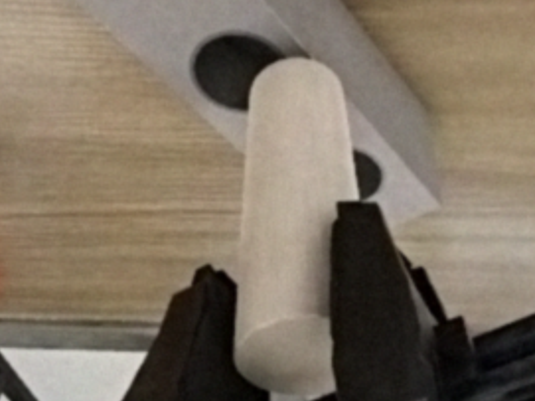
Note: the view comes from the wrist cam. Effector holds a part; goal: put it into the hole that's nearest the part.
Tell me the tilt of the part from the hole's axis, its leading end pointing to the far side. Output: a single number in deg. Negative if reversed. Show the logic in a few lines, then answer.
If it were straight, the part would be seen about 39° from end-on
It's seen about 35° from end-on
Its tail end leans 39 - 35 = 4° to the near side, so its leading end points to the far side
Answer: 4

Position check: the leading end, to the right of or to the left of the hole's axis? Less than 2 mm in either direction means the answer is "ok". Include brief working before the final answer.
Leading end at [296, 96], hole at [240, 74]
Gap along the axis ≈ 8.7 mm
Pushed straight in, it lands at [298, 80]
Its miss has a component of 58.4 px right
Scale that way ≈ 3.04 px/mm
Offset = 58.4 / 3.04 = 19.2 mm
Answer: right

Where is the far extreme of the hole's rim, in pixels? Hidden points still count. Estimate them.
[235, 109]

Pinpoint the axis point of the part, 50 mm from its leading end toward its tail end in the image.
[300, 211]

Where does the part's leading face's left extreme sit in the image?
[250, 90]

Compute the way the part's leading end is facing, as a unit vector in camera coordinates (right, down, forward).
[-0.05, -0.62, 0.78]
